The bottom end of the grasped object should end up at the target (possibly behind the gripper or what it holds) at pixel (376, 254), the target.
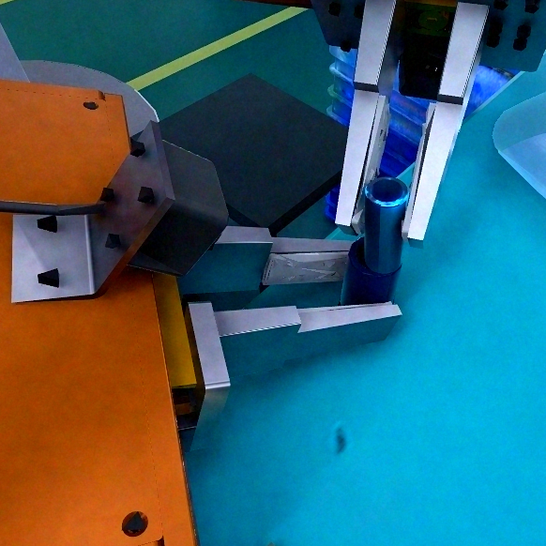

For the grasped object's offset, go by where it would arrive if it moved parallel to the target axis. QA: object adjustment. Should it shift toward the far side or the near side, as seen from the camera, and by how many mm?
Far side, 3.4 mm

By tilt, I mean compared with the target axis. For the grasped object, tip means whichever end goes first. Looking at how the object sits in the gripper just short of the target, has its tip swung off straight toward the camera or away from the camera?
Its tip has swung 2° away from the camera.

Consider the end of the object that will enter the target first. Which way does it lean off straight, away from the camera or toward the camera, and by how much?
Away from the camera, 2°

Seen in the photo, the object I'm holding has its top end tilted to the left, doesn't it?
Yes

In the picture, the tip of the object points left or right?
right

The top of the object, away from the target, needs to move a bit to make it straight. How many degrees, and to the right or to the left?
6° to the right

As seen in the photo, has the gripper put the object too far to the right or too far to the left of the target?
It has put it too far to the right.

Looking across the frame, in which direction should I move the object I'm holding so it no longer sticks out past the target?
To the left.

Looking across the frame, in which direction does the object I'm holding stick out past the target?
To the right.
